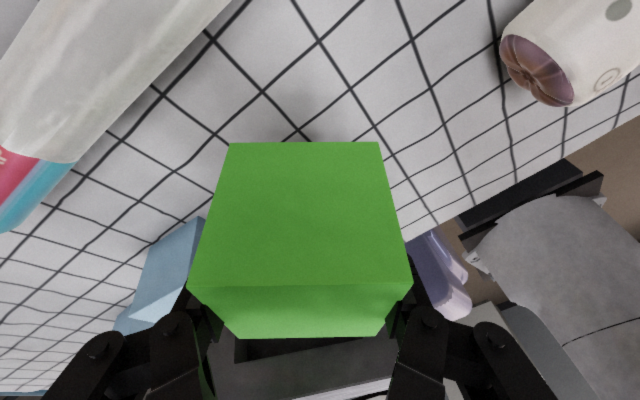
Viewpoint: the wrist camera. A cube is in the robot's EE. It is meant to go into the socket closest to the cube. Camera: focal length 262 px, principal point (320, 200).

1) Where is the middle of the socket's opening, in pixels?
(293, 289)
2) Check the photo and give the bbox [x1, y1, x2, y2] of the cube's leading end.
[238, 224, 375, 339]
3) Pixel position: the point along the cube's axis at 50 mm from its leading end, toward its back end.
(304, 226)
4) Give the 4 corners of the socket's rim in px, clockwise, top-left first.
(238, 251), (336, 236), (363, 338), (233, 364)
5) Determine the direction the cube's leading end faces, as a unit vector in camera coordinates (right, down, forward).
[-0.01, 0.63, 0.77]
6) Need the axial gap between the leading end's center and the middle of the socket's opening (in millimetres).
21.7 mm
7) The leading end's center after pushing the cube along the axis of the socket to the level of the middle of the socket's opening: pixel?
(309, 289)
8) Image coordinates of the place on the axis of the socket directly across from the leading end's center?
(290, 273)
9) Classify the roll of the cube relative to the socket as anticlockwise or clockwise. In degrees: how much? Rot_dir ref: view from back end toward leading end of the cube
Clockwise, 8.8 degrees
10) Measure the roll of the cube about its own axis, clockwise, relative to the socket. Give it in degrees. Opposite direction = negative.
8.8
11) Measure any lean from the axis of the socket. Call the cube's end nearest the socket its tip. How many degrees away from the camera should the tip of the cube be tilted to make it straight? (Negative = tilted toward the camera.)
-4.2°
